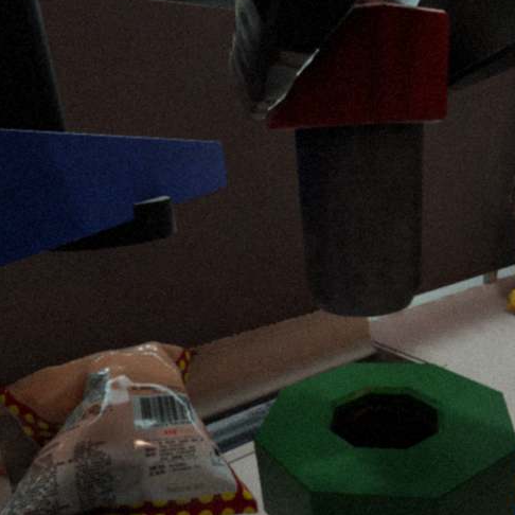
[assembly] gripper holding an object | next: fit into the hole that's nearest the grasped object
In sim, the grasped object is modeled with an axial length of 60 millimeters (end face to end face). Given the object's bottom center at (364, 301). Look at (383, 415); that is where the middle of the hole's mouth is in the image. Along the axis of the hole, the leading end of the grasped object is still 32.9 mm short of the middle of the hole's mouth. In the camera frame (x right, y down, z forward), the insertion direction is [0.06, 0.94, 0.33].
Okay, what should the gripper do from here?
Move the object 3.6 mm right and 7.5 mm to the far side. Then push it straight in.
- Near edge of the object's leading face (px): (363, 318)
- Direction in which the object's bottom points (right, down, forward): [0.05, 0.94, 0.35]
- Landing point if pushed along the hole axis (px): (369, 431)
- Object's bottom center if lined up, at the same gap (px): (379, 291)
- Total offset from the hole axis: 8.3 mm
